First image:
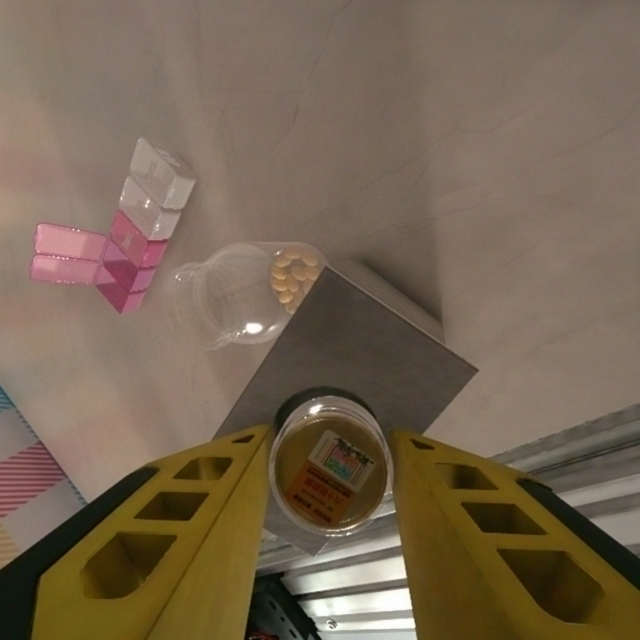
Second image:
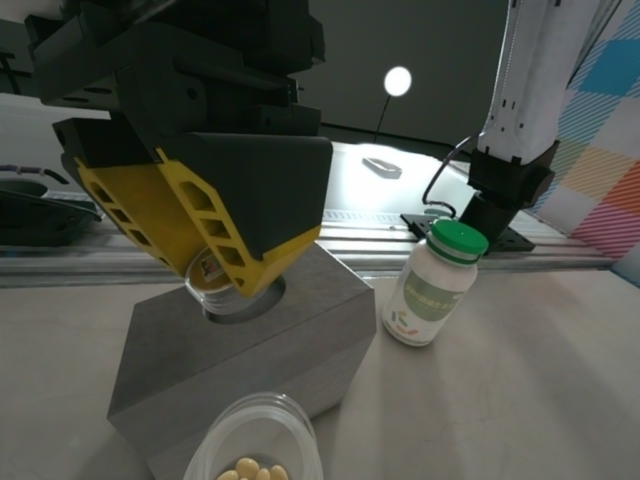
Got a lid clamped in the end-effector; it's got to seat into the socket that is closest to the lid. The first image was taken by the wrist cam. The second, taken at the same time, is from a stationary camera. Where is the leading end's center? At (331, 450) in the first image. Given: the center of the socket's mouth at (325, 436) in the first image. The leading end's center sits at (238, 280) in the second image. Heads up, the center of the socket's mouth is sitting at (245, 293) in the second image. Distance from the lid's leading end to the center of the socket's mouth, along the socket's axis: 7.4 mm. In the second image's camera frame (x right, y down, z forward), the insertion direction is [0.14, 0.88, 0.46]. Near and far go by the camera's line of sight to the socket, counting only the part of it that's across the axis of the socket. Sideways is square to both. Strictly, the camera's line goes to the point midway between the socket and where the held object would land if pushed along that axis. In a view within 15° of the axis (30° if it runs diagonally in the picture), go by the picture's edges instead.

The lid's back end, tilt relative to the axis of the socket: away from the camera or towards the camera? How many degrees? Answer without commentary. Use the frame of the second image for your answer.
10° towards

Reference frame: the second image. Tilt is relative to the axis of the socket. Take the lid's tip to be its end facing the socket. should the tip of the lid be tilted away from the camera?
no

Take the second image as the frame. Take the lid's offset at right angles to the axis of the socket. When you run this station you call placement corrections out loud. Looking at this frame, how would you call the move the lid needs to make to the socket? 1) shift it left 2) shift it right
2

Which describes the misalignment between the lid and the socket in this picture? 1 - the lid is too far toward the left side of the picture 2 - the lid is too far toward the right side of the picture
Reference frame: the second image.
1

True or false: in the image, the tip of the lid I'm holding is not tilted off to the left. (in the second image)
True

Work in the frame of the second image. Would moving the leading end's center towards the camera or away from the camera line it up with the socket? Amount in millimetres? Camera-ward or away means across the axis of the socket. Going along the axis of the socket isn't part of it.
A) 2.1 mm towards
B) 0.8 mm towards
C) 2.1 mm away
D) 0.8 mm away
A

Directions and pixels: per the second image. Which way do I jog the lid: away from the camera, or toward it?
toward

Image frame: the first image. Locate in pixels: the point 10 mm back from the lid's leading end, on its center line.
(330, 463)

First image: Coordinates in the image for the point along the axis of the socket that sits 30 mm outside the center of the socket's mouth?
(322, 506)

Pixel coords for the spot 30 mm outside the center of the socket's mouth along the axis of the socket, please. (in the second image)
(227, 242)

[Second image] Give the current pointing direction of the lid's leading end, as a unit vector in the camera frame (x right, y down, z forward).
[0.25, 0.71, 0.65]

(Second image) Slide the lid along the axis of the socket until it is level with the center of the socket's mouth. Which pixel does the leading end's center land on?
(242, 291)

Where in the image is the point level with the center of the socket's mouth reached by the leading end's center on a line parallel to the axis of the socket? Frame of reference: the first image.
(331, 437)

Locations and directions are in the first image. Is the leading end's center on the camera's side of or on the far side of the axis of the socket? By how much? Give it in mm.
0.2 mm to the far side
